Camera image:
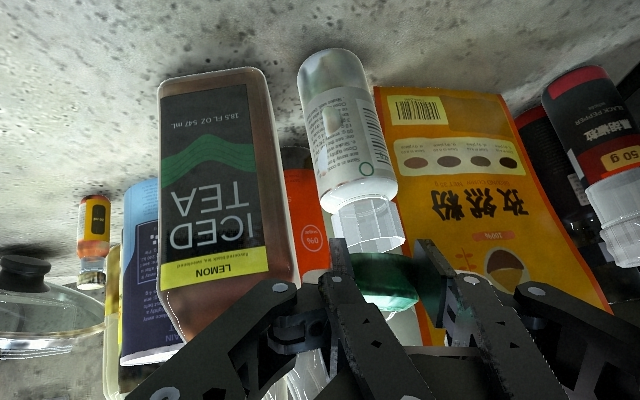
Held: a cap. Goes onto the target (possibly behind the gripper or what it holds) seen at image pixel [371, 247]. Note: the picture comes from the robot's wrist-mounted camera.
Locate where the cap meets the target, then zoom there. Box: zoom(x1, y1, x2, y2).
zoom(310, 220, 430, 340)
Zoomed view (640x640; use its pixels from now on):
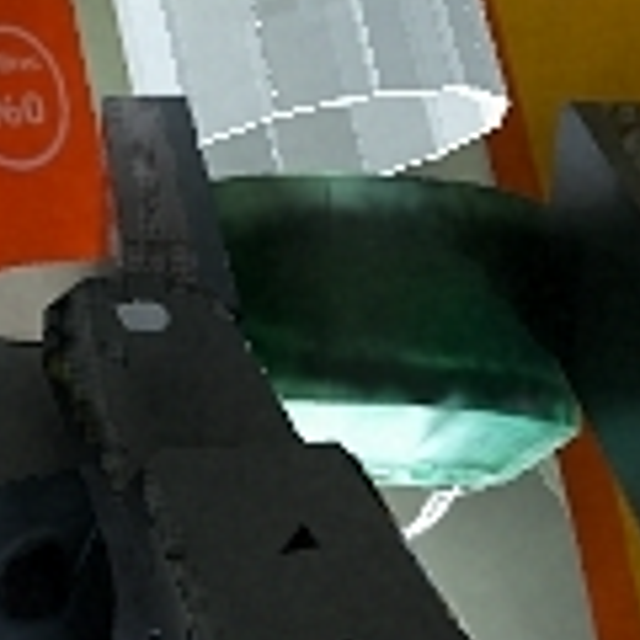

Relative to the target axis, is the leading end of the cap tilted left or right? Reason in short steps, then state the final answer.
Leading end at (343, 213)
20 mm back along its center line: (345, 438)
If it were straight, that would be at (396, 434)
The difference has a component of 50.7 px left
At about 11.38 px/mm, that's 50.7 / 11.38 = 4.5 mm
Its back end leans asin(4.5 / 20) = 13° that way, so its leading end points right
Answer: Right

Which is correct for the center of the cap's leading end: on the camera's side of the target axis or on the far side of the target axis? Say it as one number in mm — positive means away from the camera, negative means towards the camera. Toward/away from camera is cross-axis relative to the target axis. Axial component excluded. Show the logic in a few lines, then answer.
Leading end at (343, 213), target at (327, 148)
Gap along the axis ≈ 5.6 mm
Pushed straight on, it lands at (329, 155)
Its miss has a component of 6.6 px away from the camera
Scale that way ≈ 2.5 px/mm
Offset = 6.6 / 2.5 = 2.6 mm
Answer: +2.6

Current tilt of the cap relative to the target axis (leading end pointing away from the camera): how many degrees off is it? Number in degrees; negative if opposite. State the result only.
-1

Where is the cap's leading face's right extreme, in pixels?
(565, 215)

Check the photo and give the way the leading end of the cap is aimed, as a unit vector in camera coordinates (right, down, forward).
[0.04, -0.94, 0.33]
